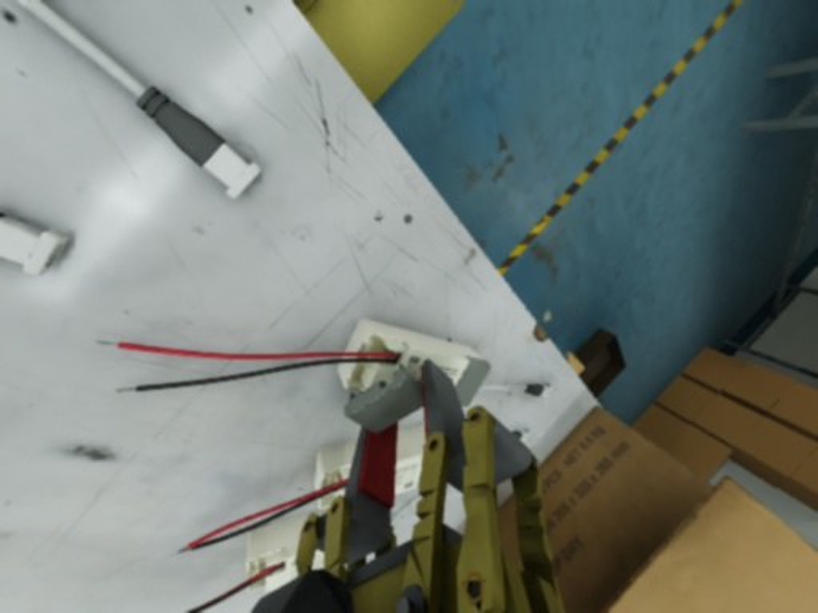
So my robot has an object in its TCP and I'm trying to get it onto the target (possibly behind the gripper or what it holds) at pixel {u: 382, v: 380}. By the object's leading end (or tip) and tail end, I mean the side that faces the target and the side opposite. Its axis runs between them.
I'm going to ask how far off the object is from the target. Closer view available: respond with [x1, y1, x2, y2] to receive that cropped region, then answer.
[290, 290, 450, 450]
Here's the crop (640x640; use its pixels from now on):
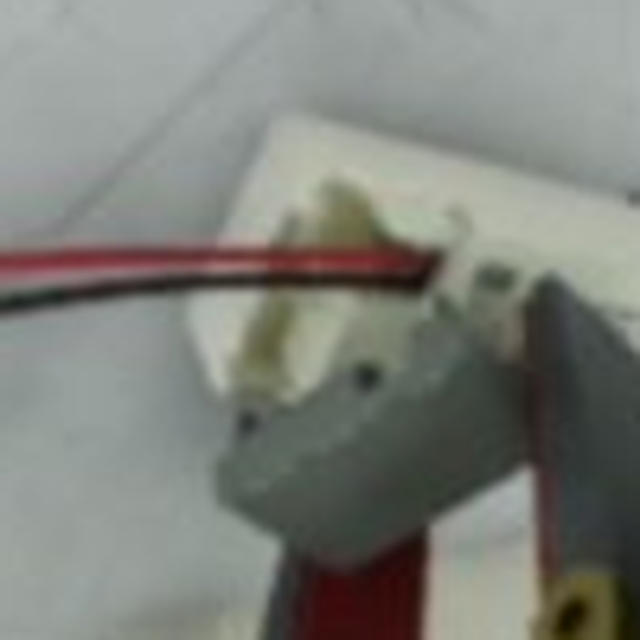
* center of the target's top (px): (366, 360)
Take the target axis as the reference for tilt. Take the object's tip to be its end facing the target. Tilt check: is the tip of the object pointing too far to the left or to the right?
right
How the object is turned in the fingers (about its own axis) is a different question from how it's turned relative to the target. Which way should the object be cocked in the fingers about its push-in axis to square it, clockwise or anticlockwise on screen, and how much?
anticlockwise, 8°
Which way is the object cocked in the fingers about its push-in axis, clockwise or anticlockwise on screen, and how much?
clockwise, 8°
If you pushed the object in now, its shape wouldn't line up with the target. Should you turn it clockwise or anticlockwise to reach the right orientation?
Turn it anticlockwise.
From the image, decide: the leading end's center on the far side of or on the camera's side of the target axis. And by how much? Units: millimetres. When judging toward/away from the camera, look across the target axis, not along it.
camera's side, 3 mm
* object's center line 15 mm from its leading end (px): (395, 471)
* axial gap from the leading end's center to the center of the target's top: 8 mm
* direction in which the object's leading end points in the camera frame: [-0.18, -0.57, 0.80]
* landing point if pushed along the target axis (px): (363, 348)
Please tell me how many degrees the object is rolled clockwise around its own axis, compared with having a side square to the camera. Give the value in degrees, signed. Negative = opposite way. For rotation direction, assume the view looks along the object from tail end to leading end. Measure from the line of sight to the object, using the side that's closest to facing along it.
-31
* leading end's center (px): (382, 382)
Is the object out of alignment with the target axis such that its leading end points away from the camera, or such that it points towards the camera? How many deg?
towards, 3°
